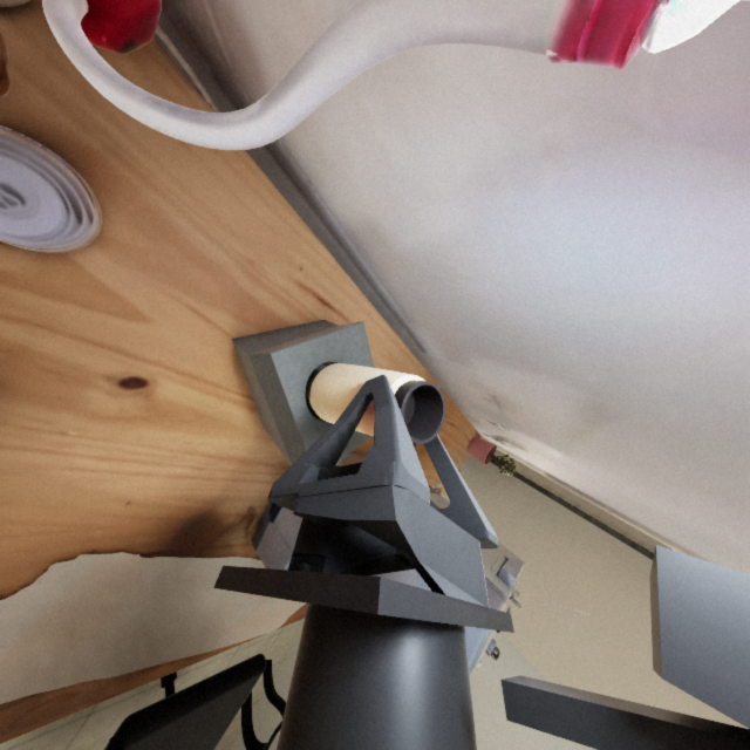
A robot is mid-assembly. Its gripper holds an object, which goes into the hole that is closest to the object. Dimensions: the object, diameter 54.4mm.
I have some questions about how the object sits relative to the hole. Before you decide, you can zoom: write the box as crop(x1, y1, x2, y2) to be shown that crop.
crop(230, 270, 500, 540)
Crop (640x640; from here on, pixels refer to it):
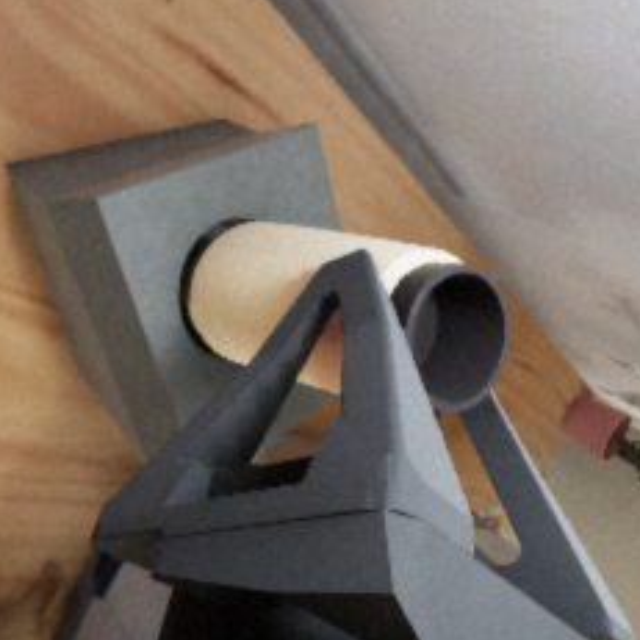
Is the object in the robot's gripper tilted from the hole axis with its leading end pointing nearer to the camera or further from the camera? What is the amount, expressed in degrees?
14.2° further
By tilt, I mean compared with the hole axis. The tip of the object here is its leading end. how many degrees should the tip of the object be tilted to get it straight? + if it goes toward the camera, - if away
+14.2°
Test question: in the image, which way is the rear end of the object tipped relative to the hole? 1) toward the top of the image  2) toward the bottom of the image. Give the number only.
2
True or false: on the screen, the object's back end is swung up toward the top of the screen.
False
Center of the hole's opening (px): (240, 289)
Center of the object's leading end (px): (251, 290)
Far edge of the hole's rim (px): (291, 295)
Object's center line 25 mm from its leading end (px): (281, 297)
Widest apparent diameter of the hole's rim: 144 px
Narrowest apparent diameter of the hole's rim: 112 px
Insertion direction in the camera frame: [-0.75, -0.03, 0.66]
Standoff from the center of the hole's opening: 8.5 mm
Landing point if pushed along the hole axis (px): (237, 289)
